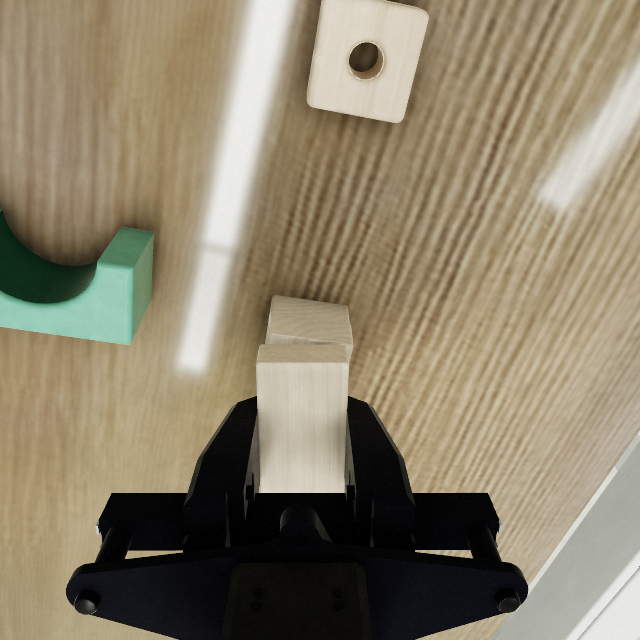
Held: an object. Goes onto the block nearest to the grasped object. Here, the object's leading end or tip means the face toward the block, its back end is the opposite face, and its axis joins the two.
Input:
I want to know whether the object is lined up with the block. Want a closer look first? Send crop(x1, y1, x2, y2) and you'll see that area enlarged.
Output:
crop(130, 290, 400, 560)
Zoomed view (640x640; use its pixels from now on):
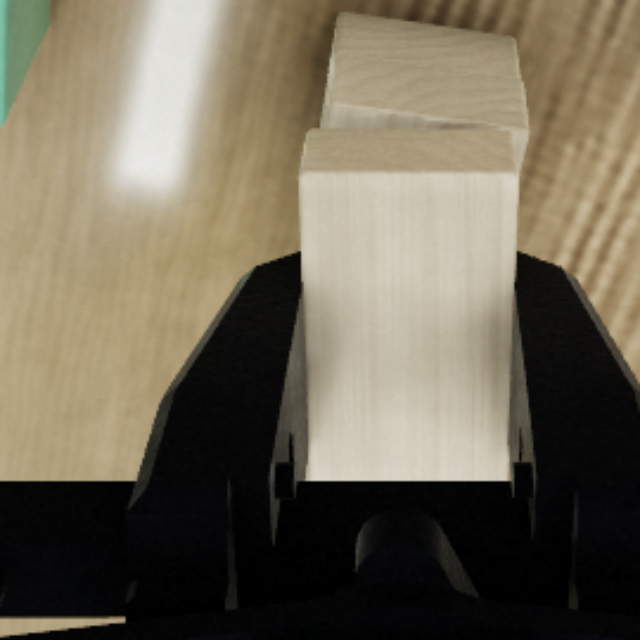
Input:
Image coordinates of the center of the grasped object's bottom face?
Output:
(410, 309)
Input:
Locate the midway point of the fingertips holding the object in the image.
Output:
(409, 324)
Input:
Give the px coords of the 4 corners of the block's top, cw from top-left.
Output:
(327, 102), (534, 130), (458, 428), (280, 409)
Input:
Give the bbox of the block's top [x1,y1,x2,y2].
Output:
[280, 102, 534, 428]
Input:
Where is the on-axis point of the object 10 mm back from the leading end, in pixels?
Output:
(408, 350)
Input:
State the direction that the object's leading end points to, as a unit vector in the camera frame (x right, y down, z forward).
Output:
[-0.01, -0.39, 0.92]
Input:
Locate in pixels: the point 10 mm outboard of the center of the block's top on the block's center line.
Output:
(397, 327)
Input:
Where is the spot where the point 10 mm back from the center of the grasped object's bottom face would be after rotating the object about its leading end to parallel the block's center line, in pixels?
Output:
(409, 360)
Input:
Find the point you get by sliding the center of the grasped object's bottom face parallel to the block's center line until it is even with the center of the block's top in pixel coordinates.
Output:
(410, 280)
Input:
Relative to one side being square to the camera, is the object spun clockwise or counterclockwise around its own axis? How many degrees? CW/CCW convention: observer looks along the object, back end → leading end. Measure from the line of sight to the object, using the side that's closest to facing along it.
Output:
1.3° counterclockwise
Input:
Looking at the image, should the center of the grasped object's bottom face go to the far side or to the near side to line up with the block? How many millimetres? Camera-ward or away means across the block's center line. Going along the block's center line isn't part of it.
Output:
0.2 mm to the near side
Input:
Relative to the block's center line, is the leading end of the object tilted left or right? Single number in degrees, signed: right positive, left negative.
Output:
0.7
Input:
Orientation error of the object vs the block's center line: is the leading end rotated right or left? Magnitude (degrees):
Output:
0.7° right
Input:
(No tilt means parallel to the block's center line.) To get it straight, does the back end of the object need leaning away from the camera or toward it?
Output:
Away from the camera
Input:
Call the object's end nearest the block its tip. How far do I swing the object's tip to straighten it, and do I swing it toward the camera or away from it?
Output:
9.6°, toward the camera
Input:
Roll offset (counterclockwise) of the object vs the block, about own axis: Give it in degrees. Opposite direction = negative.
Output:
9.2
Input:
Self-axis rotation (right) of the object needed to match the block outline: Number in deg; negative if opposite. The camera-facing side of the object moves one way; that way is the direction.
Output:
9.2
